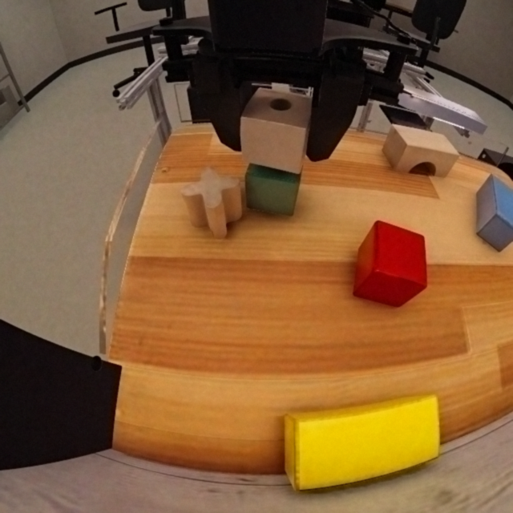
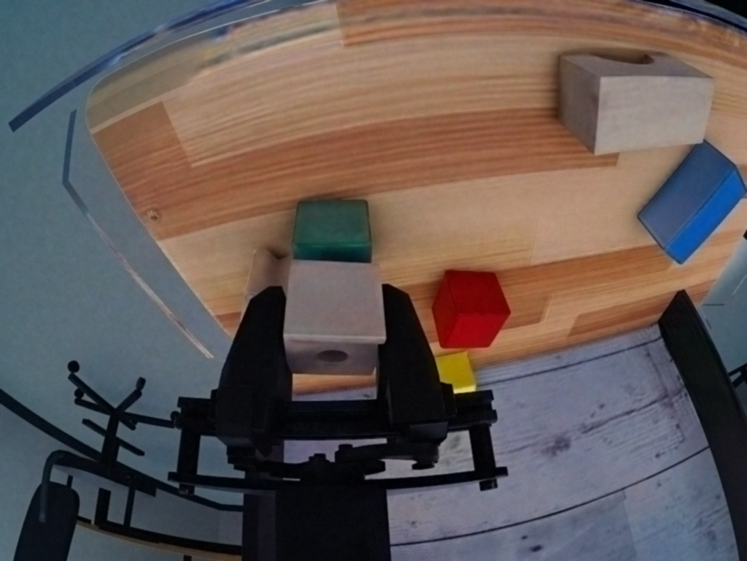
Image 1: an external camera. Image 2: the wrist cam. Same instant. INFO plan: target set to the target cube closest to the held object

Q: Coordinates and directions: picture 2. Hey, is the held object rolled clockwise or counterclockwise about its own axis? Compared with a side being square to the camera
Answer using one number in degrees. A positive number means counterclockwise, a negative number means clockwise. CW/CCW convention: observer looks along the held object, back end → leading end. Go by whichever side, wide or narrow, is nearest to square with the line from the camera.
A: -3
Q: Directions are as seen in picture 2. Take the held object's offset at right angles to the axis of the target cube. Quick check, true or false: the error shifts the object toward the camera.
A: True
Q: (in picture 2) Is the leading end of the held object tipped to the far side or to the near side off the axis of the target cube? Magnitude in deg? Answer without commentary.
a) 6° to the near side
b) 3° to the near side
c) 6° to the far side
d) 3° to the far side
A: a
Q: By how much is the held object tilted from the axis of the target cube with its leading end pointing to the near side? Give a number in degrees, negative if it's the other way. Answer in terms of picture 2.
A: 6
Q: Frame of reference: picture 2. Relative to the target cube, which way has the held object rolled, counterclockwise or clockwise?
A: Clockwise
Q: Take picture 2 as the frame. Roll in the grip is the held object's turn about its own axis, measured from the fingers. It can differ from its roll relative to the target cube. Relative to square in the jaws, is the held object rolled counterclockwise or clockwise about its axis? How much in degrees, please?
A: Clockwise, 7°
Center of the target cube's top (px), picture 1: [276, 160]
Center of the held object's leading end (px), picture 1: [277, 150]
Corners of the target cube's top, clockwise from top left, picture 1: [256, 142], [304, 150], [299, 183], [244, 173]
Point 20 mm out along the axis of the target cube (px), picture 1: [279, 130]
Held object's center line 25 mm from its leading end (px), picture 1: [279, 112]
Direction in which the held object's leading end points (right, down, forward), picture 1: [0.03, 0.41, 0.91]
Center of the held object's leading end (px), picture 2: [333, 286]
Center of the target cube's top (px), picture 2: [332, 273]
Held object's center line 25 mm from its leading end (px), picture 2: [332, 347]
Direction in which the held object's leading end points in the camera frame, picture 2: [-0.05, -0.80, 0.60]
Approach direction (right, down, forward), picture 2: [-0.07, -0.73, 0.68]
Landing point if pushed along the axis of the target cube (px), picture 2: [333, 272]
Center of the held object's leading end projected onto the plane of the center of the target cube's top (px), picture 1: [277, 160]
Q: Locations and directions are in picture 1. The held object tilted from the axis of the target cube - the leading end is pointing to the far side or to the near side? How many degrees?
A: Far side, 6°
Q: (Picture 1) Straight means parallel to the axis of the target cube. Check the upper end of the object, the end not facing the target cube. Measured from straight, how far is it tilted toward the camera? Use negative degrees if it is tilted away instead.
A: 6°
